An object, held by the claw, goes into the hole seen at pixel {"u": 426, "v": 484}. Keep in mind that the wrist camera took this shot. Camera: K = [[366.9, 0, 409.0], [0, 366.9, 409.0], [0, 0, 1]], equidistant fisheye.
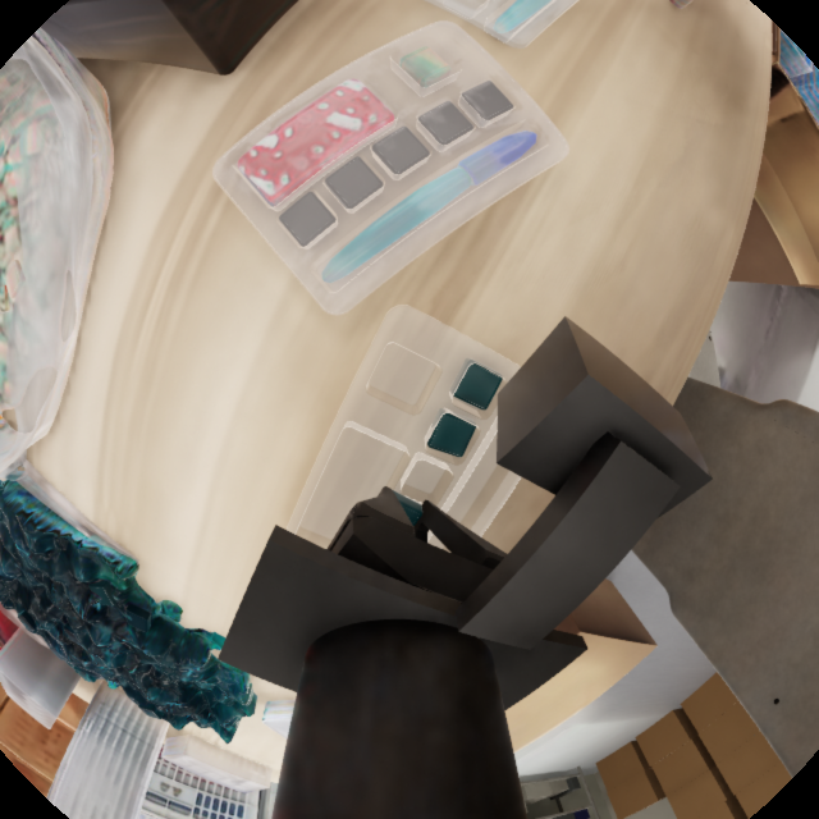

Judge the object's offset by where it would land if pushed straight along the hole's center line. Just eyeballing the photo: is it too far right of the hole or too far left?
It's too far left.
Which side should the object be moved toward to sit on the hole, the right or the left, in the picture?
right
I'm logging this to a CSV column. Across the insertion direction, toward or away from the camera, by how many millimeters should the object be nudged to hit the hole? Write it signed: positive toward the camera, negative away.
10.6
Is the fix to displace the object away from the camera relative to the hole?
No
